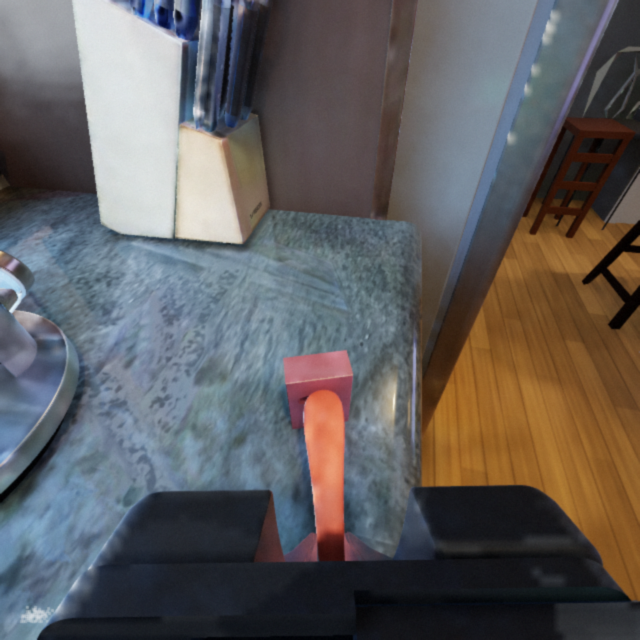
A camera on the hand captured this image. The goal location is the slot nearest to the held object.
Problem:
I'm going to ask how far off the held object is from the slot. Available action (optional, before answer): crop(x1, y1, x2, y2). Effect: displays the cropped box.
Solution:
crop(200, 320, 450, 570)
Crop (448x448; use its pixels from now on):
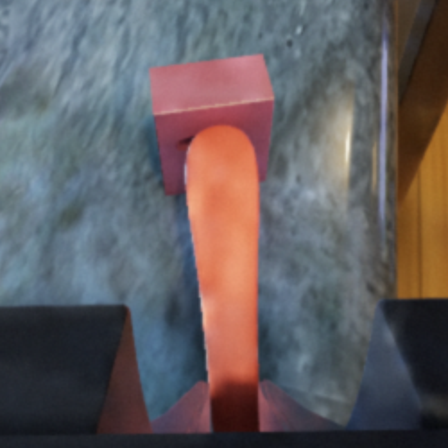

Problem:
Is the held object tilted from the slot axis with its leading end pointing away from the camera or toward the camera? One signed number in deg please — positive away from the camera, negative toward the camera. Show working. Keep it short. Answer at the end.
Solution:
If it were straight, the held object would be seen about 57° from end-on
It's seen about 62° from end-on
Its rear end leans 62 - 57 = 5° away from the camera, so its leading end points toward the camera
Final answer: -5

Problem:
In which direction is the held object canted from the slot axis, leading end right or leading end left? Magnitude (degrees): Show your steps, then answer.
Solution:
Leading end at [219, 127]
50 mm back along its center line: [231, 297]
If it were straight, that would be at [249, 288]
The difference has a component of 19.6 px left
At about 3.78 px/mm, that's 19.6 / 3.78 = 5.2 mm
Its rear end leans asin(5.2 / 50) = 6° that way, so its leading end points right
Final answer: 6° right

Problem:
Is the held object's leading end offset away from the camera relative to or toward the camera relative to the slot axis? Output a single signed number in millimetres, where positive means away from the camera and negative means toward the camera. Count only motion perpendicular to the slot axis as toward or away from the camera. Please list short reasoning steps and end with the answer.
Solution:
Leading end at [219, 127], slot at [209, 139]
Gap along the axis ≈ 0.4 mm
Pushed straight in, it lands at [219, 126]
Its miss has a component of 10.8 px toward the camera
Scale that way ≈ 1.7 px/mm
Offset = 10.8 / 1.7 = 6.4 mm
Final answer: -6.4
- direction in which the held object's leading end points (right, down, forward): [-0.06, -0.76, 0.64]
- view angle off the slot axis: 58°
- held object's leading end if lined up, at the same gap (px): [210, 140]
